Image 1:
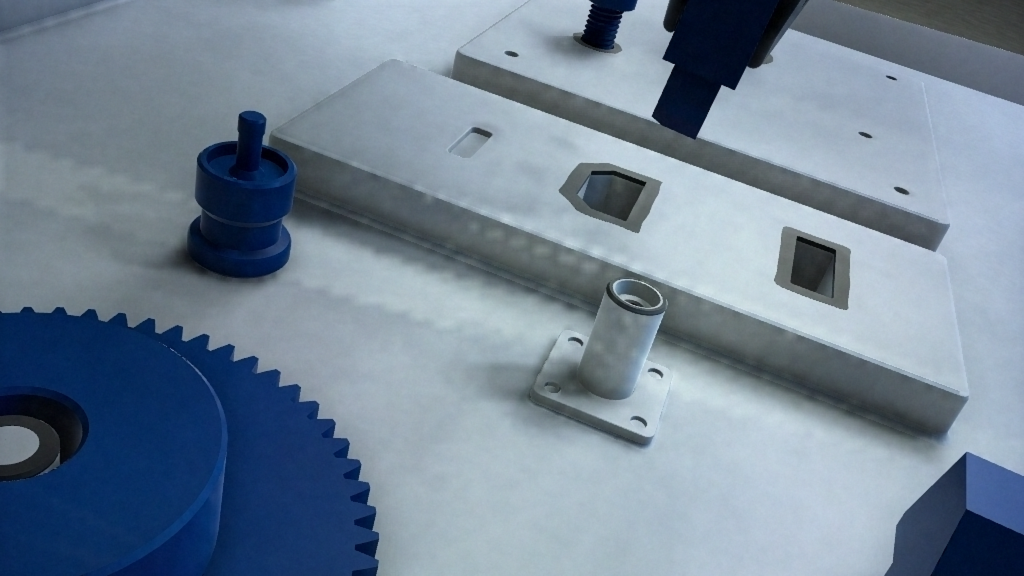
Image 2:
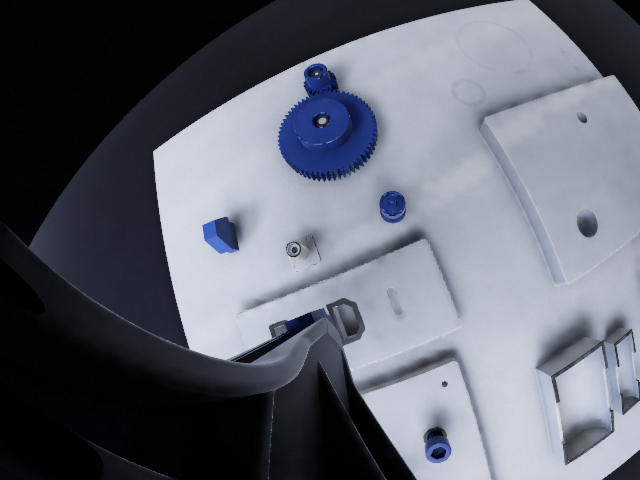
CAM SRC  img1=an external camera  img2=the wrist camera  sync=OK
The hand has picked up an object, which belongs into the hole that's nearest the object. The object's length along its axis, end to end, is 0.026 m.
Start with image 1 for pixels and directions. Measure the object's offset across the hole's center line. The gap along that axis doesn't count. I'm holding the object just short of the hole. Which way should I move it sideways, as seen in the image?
Left.
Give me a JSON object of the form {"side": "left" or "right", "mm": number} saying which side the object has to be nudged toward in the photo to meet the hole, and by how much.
{"side": "left", "mm": 6.5}
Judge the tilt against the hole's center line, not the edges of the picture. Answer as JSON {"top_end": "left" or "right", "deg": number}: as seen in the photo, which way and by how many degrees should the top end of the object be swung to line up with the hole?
{"top_end": "left", "deg": 5}
